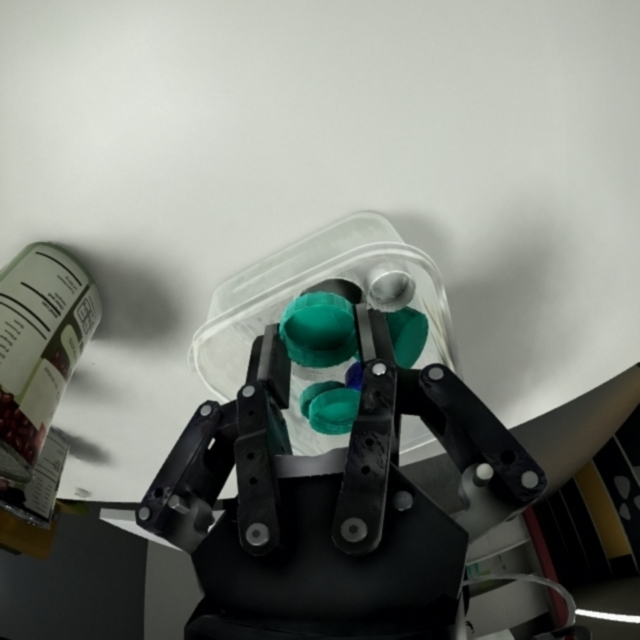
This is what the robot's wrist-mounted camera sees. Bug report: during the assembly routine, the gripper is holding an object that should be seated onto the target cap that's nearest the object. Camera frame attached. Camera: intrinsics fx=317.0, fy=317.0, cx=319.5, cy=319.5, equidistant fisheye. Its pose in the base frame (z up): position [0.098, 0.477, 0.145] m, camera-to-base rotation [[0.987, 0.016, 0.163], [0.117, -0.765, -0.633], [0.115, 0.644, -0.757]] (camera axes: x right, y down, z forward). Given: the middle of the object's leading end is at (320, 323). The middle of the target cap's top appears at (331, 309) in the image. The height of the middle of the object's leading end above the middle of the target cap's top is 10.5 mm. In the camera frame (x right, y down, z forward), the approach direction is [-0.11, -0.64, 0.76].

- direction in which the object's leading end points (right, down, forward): [-0.01, -0.63, 0.77]
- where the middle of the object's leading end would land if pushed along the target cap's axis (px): (318, 310)

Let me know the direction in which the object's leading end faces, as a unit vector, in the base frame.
[0.11, 0.00, -0.99]

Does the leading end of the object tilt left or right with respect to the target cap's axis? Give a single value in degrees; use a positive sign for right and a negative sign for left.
6

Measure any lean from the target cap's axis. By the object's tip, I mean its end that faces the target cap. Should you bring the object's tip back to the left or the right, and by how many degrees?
The left, 6°

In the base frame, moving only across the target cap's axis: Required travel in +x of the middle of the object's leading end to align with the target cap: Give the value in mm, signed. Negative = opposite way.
7.3

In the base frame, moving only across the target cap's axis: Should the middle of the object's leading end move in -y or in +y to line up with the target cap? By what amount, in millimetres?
0.9 mm +y

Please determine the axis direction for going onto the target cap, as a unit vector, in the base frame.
[0.00, 0.00, -1.00]

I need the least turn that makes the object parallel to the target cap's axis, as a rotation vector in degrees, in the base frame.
[0, 6, 0]
